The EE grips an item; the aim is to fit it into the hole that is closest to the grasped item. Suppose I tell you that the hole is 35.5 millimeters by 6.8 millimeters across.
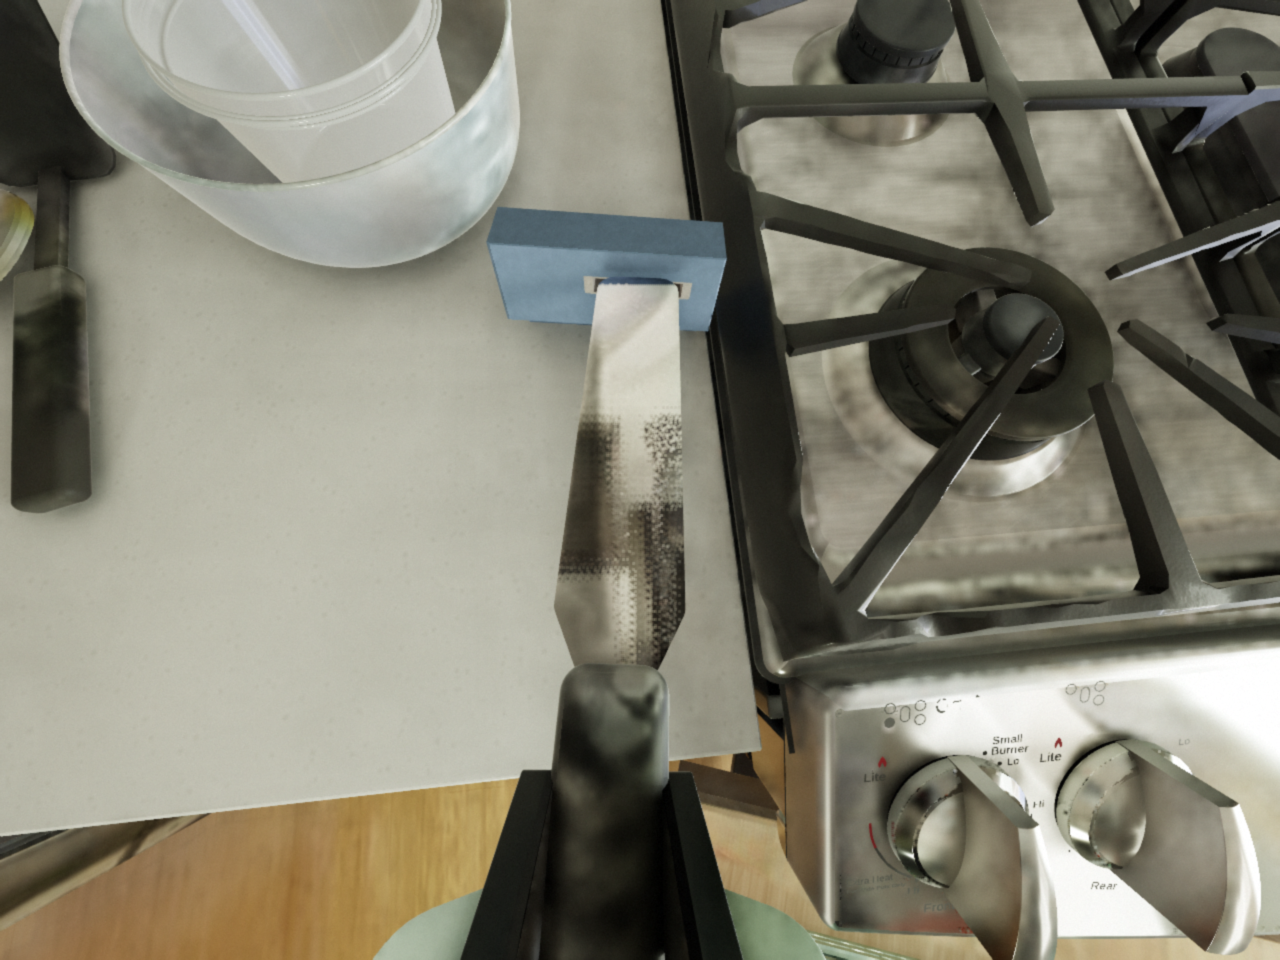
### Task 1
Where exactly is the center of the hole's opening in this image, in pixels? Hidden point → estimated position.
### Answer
(637, 288)
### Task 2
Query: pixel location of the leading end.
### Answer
(638, 278)
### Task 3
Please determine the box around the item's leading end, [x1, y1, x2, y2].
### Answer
[606, 276, 670, 281]
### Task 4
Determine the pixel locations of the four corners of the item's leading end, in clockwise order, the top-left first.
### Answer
(606, 276), (670, 278), (670, 281), (606, 278)
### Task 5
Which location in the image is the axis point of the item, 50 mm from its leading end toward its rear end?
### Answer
(632, 382)
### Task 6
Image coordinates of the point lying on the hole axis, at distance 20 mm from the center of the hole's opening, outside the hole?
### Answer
(636, 324)
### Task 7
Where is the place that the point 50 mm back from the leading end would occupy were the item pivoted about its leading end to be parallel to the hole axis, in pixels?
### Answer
(634, 380)
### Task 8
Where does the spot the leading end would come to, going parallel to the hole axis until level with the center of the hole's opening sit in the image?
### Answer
(638, 271)
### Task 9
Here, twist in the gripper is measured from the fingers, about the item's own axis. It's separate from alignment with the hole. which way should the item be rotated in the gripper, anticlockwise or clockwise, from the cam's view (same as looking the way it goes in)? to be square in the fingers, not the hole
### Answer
clockwise
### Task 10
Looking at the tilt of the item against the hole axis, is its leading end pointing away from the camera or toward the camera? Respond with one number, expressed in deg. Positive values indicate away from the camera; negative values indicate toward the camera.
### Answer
-1
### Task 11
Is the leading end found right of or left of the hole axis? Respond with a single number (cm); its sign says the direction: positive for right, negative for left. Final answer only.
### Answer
0.02
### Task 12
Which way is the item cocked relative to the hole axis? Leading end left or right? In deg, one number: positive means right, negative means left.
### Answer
0
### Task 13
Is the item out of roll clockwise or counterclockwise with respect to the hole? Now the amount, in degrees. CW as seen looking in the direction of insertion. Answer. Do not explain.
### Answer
Counterclockwise, 2°
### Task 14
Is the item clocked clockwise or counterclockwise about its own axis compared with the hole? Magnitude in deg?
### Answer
Counterclockwise, 2°
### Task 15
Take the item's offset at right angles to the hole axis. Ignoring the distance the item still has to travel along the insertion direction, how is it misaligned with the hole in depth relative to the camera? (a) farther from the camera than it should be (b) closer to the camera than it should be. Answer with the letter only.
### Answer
b
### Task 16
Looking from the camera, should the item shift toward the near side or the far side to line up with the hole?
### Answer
Far side
